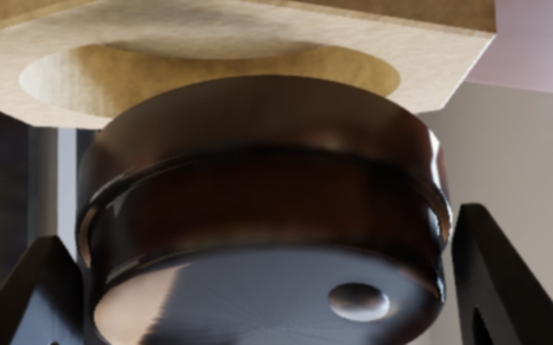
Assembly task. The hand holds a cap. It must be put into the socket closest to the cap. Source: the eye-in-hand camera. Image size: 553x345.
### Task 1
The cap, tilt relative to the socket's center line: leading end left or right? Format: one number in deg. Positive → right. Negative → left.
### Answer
1
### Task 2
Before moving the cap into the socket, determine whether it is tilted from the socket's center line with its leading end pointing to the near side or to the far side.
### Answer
Far side
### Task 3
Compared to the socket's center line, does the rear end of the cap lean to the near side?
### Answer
Yes
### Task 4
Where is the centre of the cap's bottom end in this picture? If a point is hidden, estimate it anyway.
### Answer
(267, 195)
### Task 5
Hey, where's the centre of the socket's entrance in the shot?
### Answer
(218, 90)
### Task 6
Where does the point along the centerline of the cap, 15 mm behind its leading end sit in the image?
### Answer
(269, 273)
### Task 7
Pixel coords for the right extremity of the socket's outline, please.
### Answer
(396, 88)
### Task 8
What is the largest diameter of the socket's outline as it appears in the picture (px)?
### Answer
380
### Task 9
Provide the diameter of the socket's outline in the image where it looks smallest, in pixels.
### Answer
90
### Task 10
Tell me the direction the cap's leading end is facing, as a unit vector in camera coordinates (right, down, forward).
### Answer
[-0.08, -0.83, 0.55]
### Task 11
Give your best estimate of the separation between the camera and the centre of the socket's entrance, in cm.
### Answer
12.8 cm
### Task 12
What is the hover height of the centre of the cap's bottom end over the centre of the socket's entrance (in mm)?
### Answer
18.7
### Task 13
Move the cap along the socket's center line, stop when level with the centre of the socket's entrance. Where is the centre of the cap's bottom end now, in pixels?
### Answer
(264, 89)
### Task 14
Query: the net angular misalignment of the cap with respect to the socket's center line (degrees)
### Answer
27
